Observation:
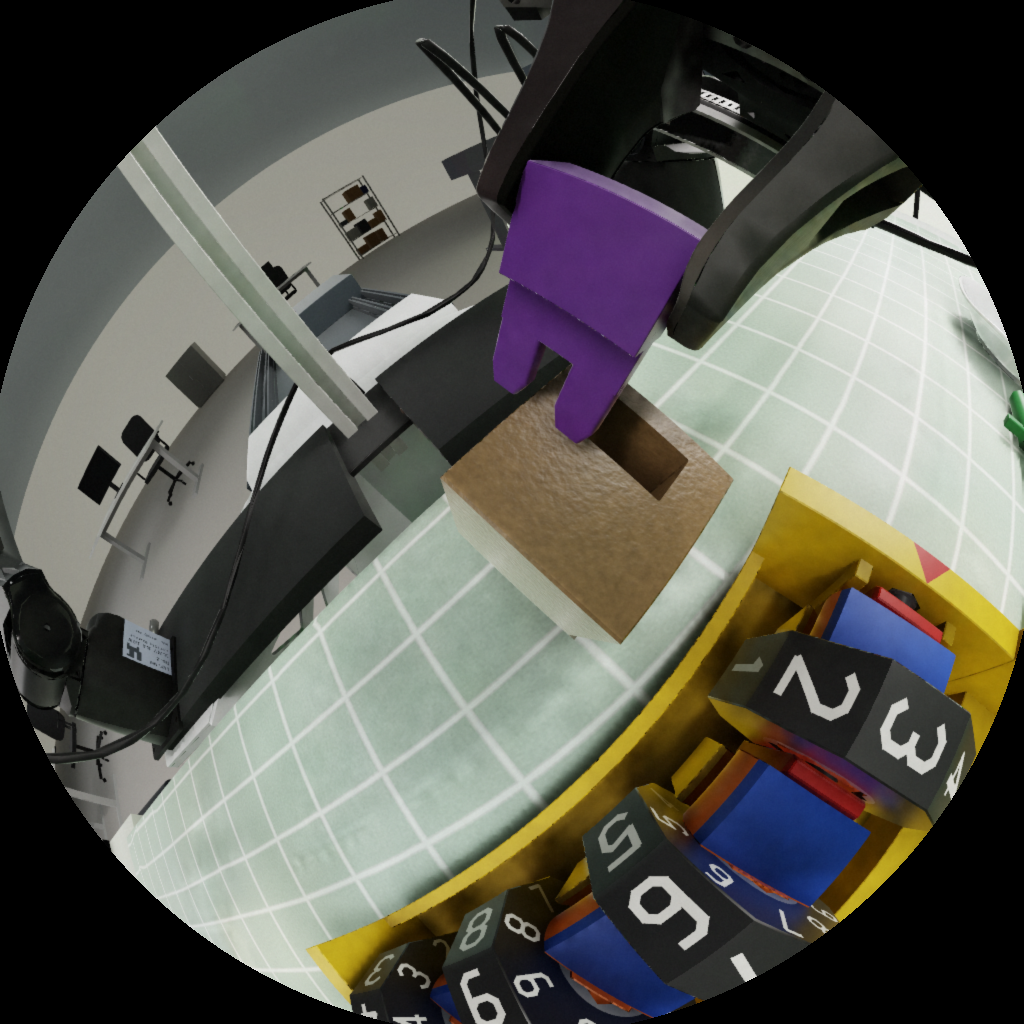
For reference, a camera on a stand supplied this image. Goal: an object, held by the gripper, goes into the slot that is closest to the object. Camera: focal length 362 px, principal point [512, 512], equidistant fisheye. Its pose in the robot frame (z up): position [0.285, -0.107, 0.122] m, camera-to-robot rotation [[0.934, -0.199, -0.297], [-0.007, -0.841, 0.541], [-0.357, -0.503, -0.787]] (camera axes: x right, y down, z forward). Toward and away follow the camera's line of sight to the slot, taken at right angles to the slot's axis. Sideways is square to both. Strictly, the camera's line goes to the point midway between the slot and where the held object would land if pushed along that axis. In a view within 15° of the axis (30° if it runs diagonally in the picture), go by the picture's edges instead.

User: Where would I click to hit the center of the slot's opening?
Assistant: [626, 436]

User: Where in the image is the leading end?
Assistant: [537, 407]

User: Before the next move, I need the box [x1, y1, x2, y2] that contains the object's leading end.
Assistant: [490, 372, 587, 448]

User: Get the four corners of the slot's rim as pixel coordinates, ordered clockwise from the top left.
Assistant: [558, 413], [595, 379], [689, 460], [659, 501]

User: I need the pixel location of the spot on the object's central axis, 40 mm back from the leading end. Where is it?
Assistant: [609, 232]

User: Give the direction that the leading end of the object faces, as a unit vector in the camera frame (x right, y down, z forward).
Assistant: [-0.20, 0.42, 0.88]

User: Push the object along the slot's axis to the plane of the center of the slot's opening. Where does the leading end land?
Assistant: [536, 415]

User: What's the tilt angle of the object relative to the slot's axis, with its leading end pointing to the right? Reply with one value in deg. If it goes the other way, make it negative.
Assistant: -3

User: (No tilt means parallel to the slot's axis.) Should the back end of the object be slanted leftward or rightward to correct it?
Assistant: It should be slanted leftward.

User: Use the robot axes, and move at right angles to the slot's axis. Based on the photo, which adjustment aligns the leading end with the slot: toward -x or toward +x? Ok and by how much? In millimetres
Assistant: +x, 18.1 mm

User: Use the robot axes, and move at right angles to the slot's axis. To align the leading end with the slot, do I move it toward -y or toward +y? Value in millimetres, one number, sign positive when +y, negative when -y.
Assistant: -3.6

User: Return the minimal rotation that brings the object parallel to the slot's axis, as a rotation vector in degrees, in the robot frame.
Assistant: [7, -8, -6]

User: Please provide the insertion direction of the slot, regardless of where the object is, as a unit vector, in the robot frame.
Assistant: [-0.40, 0.28, -0.87]

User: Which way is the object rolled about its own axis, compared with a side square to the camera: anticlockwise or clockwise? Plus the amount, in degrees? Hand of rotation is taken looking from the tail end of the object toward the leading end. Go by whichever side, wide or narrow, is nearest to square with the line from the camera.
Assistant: clockwise, 22°

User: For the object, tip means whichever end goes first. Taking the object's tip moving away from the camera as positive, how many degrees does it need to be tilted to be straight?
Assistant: 12°

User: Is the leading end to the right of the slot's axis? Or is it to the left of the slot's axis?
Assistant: left

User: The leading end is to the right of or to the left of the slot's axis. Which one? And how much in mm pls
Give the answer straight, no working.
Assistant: left, 20.0 mm

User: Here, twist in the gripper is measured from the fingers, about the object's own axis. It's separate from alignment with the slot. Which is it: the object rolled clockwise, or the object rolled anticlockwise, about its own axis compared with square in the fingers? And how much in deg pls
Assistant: clockwise, 1°

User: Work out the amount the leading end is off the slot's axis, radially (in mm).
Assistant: 20.8 mm
